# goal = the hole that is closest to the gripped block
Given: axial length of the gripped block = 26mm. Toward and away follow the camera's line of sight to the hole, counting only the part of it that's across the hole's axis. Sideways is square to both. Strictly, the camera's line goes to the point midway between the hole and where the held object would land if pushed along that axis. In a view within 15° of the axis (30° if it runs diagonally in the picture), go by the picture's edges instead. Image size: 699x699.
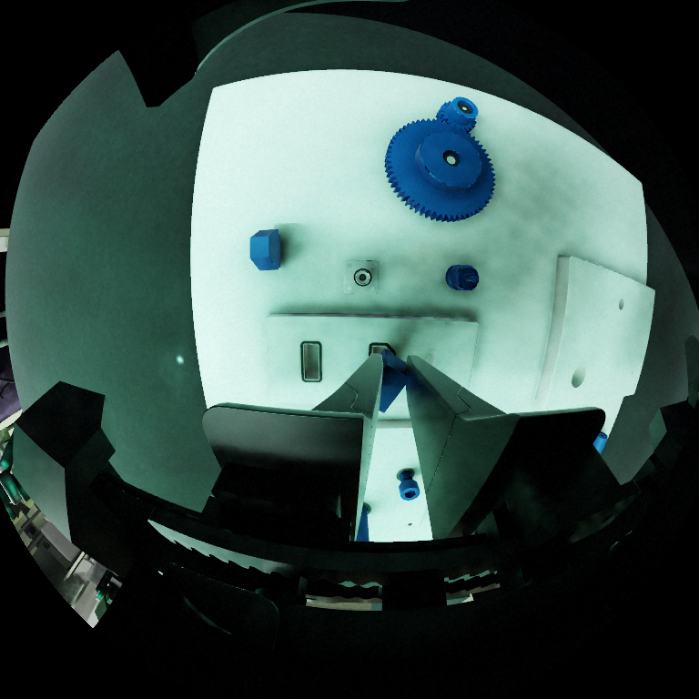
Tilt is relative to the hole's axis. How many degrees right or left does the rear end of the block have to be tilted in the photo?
6° right.

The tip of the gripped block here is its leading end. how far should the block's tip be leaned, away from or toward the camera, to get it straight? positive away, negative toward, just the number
+4°

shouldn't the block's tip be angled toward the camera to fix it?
no
